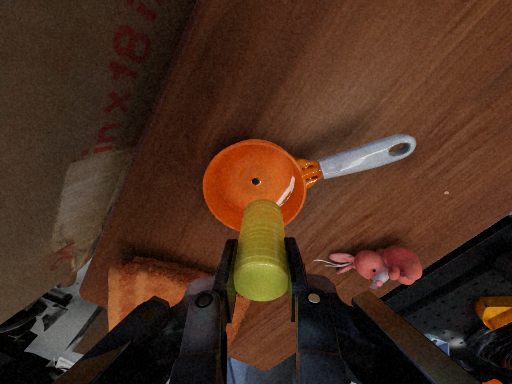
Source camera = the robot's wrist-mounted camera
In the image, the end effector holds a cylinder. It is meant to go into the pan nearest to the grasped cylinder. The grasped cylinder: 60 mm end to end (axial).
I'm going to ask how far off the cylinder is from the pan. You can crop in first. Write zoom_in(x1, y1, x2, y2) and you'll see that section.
zoom_in(150, 90, 390, 330)
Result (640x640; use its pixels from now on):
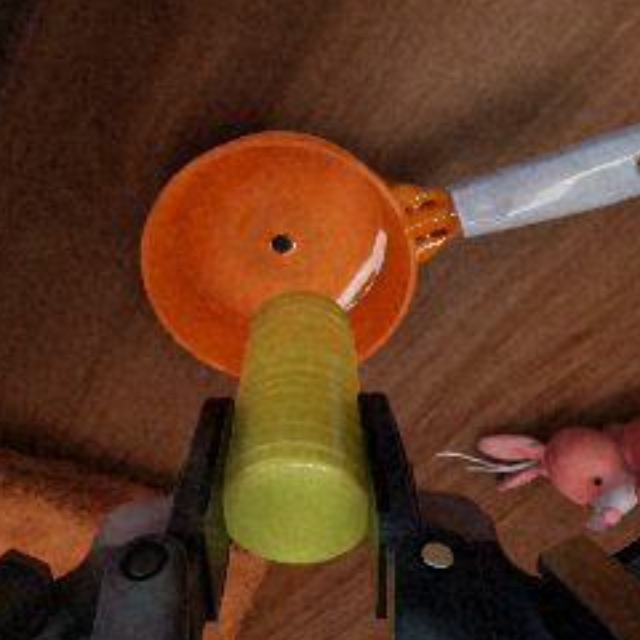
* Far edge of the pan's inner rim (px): [271, 378]
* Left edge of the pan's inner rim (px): [147, 265]
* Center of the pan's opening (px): [277, 274]

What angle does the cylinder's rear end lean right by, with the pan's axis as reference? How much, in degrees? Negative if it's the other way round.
0
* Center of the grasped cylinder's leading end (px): [301, 334]
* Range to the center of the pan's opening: 18.2 cm

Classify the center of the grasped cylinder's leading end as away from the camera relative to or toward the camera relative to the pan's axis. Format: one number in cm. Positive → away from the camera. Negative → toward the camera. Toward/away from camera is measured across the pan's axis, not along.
0.33

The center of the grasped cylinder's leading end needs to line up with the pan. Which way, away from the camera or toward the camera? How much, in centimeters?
Toward, 0.33 cm
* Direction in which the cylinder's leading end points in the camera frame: [0.05, -0.47, 0.88]
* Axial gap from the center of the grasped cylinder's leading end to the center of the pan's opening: 2.82 cm
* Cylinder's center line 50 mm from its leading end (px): [295, 474]
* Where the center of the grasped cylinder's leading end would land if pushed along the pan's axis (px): [302, 285]

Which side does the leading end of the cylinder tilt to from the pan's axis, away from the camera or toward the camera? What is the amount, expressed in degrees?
Toward, 1°
